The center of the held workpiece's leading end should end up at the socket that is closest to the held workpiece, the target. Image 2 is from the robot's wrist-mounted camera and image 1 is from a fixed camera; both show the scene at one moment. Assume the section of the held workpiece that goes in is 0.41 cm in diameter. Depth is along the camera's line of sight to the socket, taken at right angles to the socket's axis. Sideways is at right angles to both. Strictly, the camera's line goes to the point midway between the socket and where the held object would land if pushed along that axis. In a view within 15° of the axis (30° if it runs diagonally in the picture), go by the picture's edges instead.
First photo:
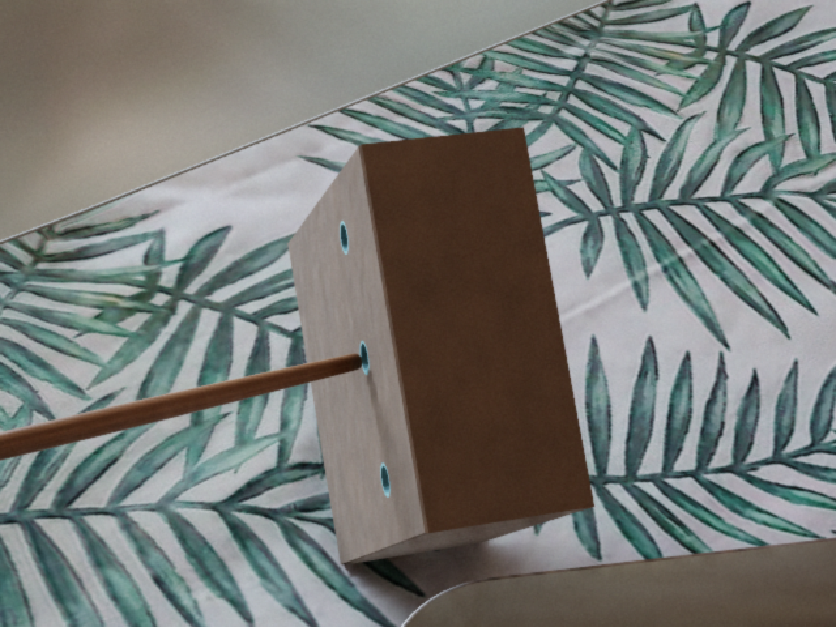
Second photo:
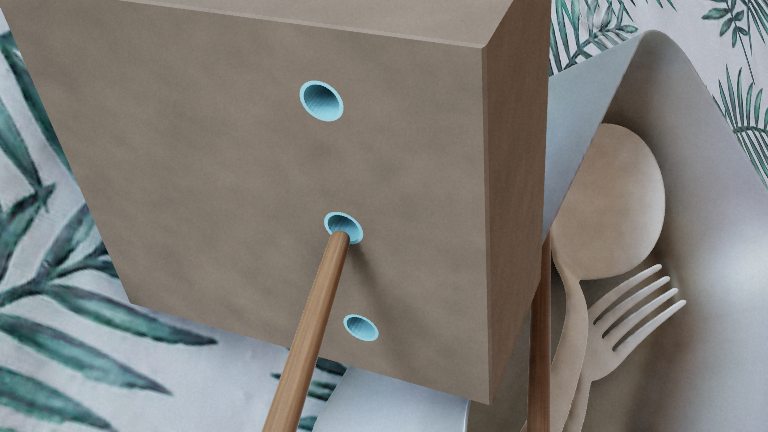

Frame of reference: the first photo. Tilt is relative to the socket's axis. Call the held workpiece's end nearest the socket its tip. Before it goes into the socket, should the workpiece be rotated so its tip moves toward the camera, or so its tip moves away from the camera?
It should be rotated so its tip moves toward the camera.
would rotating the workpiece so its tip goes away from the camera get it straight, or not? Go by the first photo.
no
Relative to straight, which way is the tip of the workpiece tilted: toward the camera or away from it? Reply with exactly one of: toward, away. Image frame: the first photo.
away
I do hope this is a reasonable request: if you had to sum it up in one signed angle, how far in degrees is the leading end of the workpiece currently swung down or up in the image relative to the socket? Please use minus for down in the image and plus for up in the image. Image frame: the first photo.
+5.2°
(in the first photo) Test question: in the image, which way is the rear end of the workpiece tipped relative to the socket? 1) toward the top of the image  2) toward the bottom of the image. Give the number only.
2
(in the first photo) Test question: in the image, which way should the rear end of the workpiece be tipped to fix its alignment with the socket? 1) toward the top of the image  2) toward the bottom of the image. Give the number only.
1
